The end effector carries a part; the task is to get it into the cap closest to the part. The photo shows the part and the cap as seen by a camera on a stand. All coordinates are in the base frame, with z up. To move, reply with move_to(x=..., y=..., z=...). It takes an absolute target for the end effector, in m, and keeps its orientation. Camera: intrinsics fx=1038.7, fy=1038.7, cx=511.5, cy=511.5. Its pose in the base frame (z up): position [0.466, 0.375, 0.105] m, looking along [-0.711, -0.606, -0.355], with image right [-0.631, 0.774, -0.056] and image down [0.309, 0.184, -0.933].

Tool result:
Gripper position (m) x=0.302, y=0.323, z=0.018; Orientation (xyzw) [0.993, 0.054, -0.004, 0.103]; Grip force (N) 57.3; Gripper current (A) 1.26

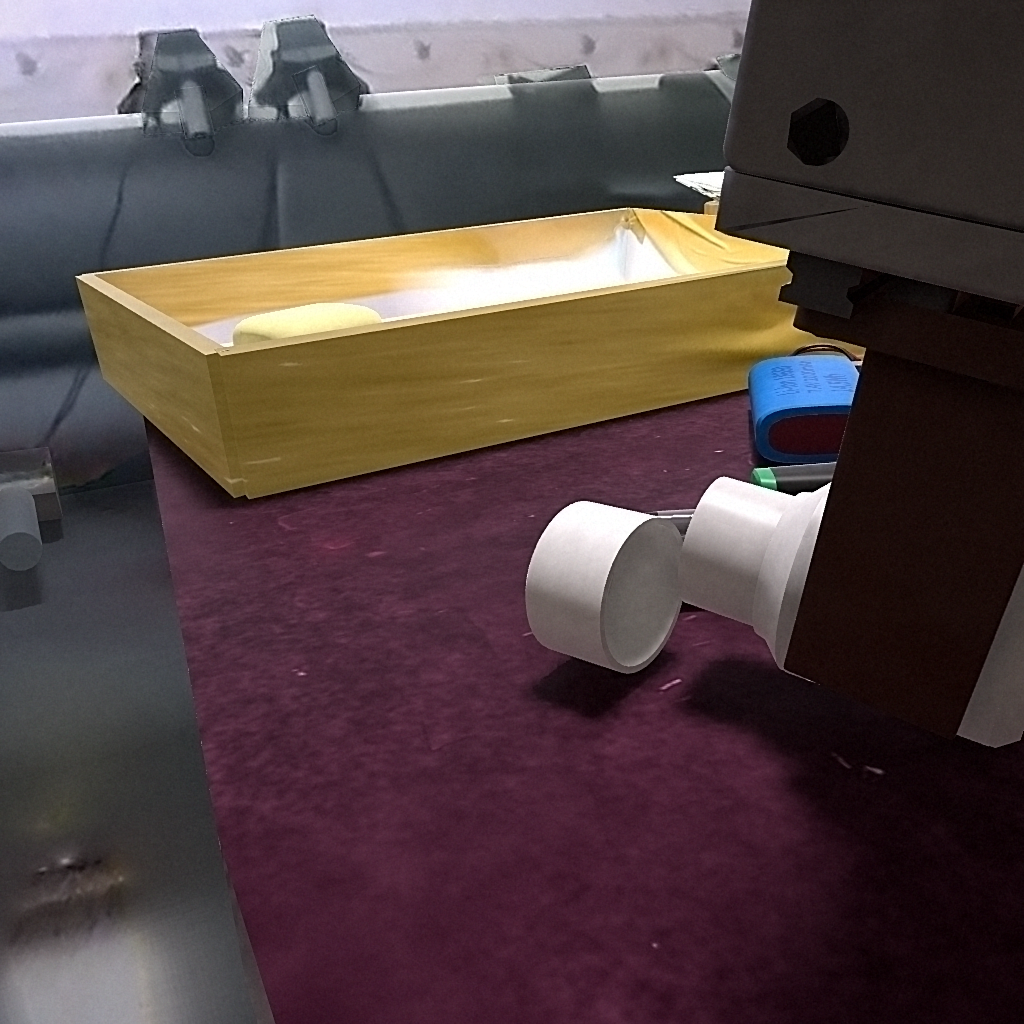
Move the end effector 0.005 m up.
move_to(x=0.302, y=0.323, z=0.023)
